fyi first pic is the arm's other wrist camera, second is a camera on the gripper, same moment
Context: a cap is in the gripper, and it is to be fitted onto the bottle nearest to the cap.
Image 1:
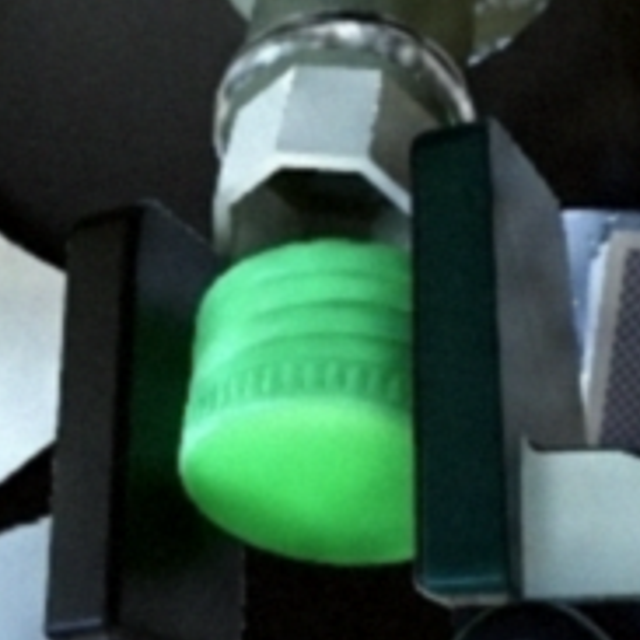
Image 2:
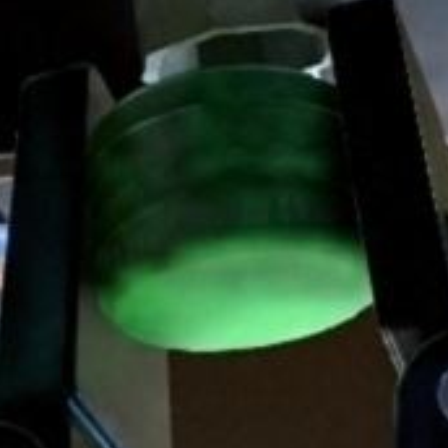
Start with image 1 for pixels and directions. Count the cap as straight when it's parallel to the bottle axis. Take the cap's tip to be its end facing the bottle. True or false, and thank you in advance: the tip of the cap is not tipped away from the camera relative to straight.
True

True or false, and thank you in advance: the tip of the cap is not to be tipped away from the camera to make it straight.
False

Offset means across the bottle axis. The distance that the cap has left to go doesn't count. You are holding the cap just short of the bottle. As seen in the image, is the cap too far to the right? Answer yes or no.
Yes

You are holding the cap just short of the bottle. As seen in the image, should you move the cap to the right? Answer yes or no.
No

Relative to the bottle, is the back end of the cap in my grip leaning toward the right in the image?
Yes

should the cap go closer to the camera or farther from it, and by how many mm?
closer to the camera, 2.3 mm

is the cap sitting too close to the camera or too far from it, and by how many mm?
too far from the camera, 2.3 mm

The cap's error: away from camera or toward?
Away from the camera.
